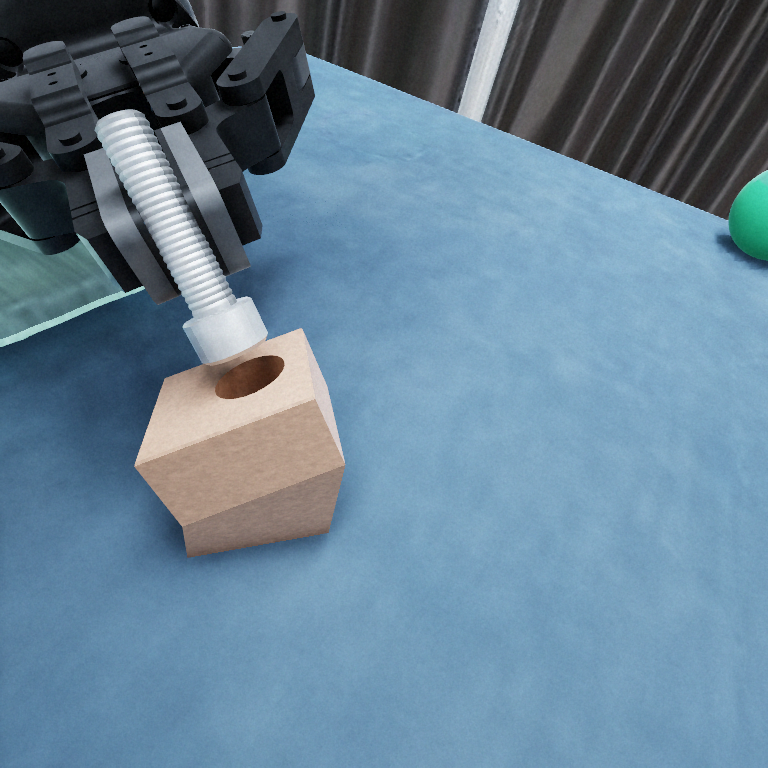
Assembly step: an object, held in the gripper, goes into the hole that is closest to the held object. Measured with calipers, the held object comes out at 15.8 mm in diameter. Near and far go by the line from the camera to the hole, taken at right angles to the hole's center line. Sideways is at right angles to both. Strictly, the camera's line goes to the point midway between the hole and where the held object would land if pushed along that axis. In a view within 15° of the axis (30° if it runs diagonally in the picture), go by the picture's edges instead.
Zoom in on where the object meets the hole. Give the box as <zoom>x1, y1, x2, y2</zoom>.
<zoom>0, 10, 450, 460</zoom>
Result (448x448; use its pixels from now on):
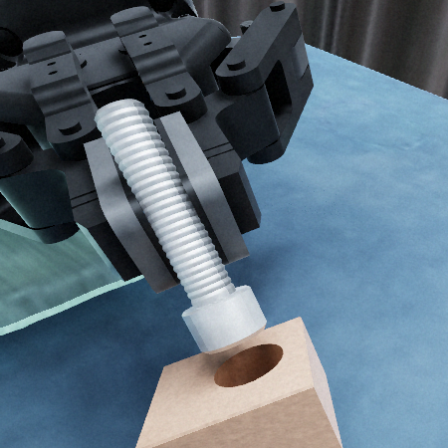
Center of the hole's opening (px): (248, 364)
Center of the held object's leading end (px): (236, 339)
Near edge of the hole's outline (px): (256, 379)
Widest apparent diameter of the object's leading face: 72 px
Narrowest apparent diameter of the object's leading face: 13 px
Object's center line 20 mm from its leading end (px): (193, 255)
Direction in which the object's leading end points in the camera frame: [0.35, 0.87, 0.36]
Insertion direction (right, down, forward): [0.28, 0.80, 0.54]
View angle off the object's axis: 79.6 degrees
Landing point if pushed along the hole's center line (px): (247, 361)
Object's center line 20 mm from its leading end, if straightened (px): (192, 258)
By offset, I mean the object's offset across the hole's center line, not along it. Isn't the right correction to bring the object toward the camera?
Yes
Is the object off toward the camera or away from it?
away
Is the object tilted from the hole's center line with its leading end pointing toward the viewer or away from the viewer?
Toward
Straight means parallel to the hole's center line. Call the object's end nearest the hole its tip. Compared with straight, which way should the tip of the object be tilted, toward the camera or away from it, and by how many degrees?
Away from the camera, 11.9°
